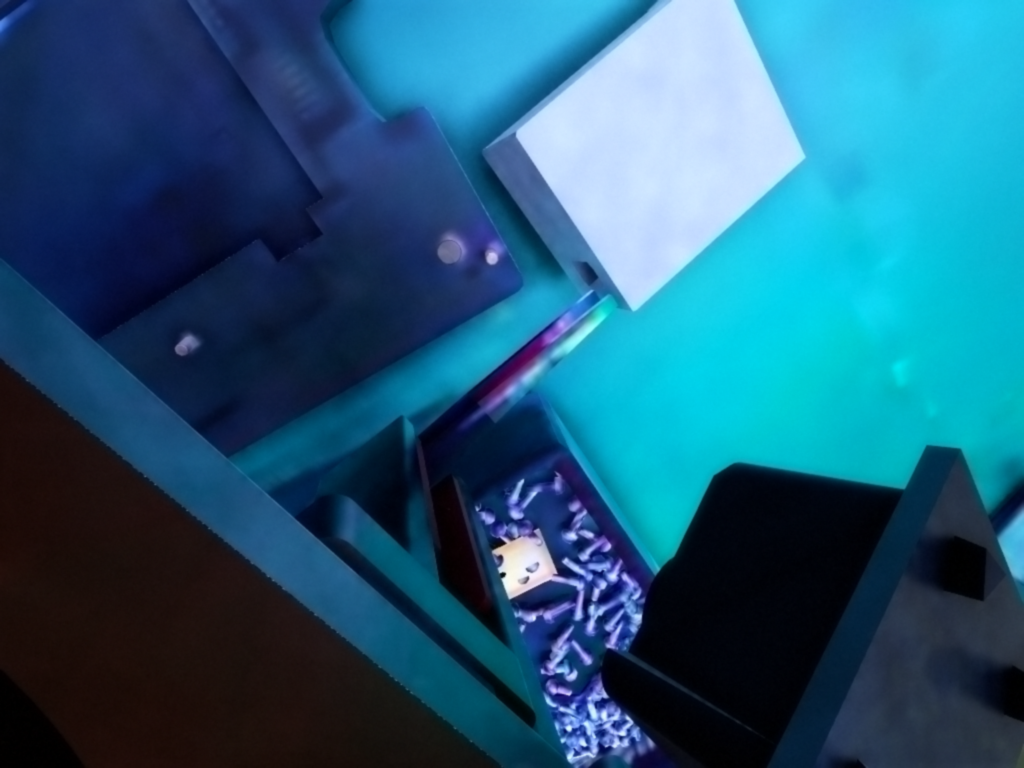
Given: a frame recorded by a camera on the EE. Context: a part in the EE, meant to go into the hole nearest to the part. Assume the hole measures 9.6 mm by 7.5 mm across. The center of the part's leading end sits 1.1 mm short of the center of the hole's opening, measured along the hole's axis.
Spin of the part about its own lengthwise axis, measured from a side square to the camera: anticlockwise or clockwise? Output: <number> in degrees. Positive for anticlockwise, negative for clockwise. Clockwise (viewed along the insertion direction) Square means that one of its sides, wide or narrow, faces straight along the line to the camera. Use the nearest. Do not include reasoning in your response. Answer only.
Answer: -29
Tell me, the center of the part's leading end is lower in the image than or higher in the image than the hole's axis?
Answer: Lower
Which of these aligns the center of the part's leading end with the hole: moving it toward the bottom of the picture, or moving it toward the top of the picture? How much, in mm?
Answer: Up, 6.3 mm
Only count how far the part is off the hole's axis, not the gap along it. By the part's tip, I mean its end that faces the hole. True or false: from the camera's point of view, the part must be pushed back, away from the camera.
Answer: True
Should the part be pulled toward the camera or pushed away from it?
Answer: pushed
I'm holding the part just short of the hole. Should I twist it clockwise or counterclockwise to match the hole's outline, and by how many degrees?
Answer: Counterclockwise, 6 degrees.
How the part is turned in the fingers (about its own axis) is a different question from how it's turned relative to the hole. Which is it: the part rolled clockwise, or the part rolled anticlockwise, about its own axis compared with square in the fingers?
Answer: Clockwise
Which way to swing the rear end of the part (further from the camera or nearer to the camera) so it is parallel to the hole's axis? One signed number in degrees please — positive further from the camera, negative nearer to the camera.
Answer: 1
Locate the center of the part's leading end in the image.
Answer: (604, 297)
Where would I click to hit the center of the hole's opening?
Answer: (587, 274)
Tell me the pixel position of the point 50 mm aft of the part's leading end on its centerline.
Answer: (437, 449)
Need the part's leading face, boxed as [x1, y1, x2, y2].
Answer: [591, 288, 618, 305]
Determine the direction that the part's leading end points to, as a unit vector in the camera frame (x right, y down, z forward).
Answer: [0.73, -0.67, 0.11]
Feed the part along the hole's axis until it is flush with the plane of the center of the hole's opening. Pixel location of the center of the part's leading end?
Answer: (608, 293)
